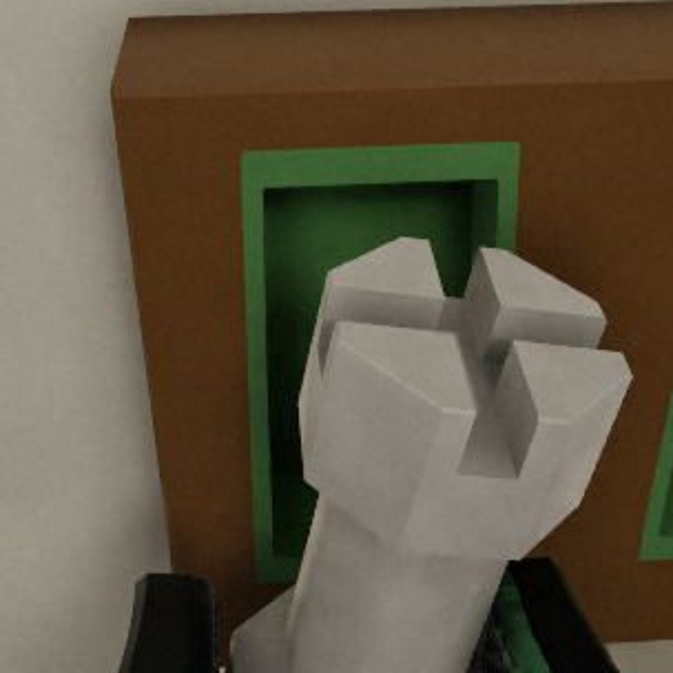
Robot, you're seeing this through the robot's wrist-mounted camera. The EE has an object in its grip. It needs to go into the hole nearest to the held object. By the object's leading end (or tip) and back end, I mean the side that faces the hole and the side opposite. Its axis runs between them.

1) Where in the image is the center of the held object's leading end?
[387, 456]
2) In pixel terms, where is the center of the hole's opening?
[379, 387]
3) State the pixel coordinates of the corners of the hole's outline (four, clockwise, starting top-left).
[249, 188], [510, 178], [482, 546], [272, 558]
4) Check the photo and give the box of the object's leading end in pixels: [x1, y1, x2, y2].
[274, 229, 504, 634]
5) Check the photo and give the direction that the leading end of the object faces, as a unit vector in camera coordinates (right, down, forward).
[-0.09, -0.53, 0.84]
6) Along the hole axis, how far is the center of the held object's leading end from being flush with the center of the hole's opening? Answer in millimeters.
15.1 mm
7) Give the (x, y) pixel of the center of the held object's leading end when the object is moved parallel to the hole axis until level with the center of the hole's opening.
[372, 350]
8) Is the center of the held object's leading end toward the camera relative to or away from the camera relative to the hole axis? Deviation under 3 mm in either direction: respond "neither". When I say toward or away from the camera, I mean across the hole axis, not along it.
toward
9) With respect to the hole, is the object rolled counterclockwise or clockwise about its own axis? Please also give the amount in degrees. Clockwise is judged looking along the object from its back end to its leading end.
clockwise, 12 degrees
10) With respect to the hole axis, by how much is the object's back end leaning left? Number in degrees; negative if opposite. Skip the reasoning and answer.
-1
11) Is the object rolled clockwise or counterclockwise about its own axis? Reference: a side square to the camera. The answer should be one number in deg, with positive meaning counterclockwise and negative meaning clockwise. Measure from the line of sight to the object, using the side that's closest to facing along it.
-20
